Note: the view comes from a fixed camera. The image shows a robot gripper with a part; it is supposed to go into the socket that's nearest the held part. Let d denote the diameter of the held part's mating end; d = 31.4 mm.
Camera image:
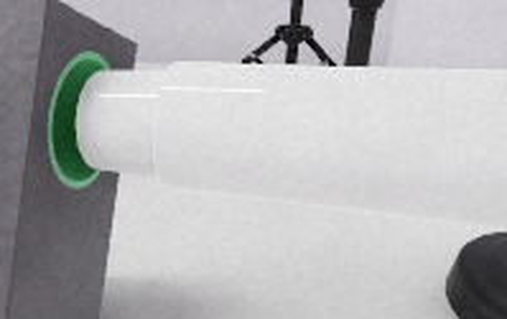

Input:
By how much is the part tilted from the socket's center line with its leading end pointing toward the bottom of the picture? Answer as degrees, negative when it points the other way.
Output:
3

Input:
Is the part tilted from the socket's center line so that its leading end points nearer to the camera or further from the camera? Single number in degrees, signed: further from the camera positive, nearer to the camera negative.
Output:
-2

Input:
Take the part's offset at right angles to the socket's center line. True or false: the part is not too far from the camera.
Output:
True

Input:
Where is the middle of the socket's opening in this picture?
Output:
(86, 121)

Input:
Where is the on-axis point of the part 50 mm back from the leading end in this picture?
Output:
(294, 134)

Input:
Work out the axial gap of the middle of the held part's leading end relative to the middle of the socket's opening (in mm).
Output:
4.4 mm

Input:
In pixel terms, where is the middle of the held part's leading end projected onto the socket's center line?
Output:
(101, 123)

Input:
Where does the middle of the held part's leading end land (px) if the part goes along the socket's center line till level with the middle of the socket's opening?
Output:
(82, 118)
